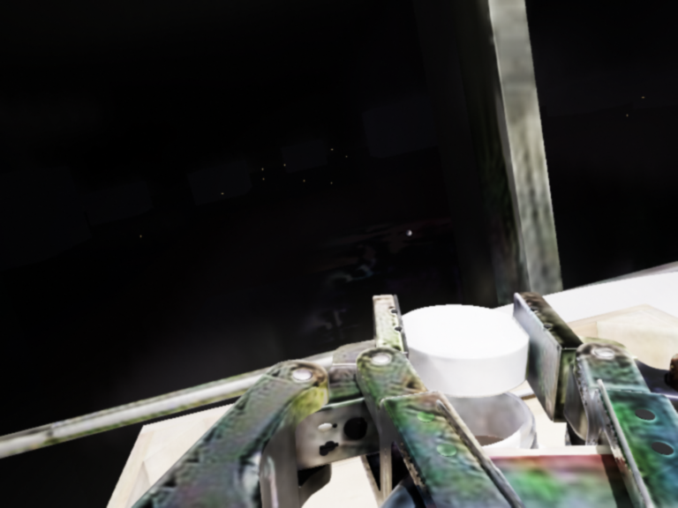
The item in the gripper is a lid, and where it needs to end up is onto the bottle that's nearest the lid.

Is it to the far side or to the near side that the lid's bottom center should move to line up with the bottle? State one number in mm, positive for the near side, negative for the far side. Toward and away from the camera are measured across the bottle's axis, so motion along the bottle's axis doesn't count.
3

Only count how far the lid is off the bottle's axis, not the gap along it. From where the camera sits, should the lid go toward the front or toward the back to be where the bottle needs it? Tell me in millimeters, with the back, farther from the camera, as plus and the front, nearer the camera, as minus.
-3 mm

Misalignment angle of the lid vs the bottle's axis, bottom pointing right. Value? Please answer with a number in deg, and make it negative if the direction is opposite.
-9.1

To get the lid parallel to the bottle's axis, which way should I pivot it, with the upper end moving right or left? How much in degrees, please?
left, 9.1°
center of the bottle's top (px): (469, 414)
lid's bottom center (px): (459, 363)
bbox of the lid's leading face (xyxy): [392, 336, 529, 398]
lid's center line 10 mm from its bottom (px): (459, 333)
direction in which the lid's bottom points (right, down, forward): [0.04, 0.97, 0.26]
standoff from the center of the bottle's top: 15 mm
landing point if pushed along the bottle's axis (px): (466, 409)
